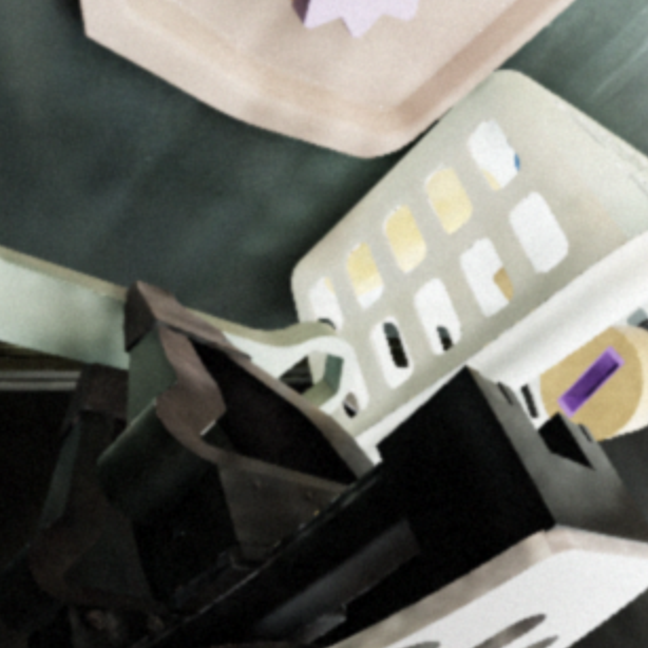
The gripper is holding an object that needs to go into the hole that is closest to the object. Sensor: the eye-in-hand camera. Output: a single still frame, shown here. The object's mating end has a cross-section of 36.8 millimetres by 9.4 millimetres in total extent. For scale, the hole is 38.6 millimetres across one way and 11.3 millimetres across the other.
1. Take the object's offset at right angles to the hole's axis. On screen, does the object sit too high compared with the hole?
Yes

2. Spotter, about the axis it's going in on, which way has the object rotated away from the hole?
Counterclockwise

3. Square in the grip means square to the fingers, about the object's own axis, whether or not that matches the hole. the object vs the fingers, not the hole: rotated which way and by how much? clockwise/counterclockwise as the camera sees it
counterclockwise, 15°

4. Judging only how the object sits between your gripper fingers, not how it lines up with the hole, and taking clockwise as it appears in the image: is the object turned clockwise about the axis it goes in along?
No

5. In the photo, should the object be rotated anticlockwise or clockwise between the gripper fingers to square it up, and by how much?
It should be rotated 15° clockwise between the fingers.

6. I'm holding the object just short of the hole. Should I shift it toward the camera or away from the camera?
I should shift it toward the camera.

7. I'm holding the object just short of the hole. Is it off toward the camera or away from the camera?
It's off away from the camera.

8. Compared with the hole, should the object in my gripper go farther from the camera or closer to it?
It should go closer to the camera.

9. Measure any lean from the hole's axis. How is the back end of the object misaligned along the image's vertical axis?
Tilted up

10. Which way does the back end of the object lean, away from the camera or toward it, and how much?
Toward the camera, 3 degrees.

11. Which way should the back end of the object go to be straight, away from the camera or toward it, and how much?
Away from the camera, 3 degrees.

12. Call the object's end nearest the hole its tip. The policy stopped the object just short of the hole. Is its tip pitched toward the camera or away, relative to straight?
Its tip is pitched away from the camera.
